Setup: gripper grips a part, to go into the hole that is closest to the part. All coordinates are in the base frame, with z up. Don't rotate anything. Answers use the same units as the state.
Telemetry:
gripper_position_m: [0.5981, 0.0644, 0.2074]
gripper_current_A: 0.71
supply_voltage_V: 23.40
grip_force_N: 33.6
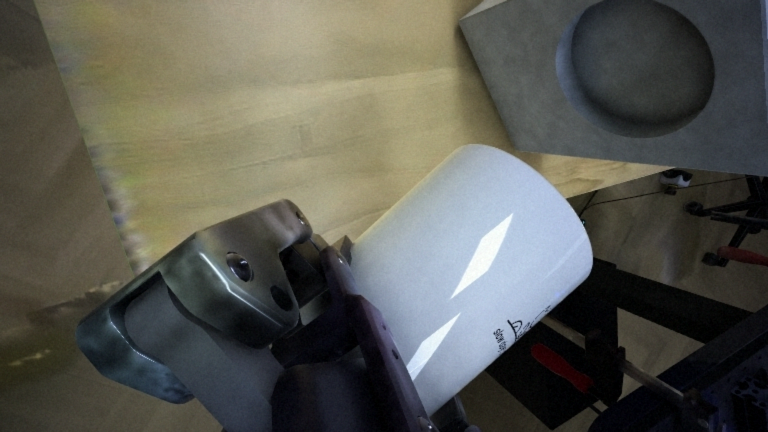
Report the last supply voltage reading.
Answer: 23.40 V
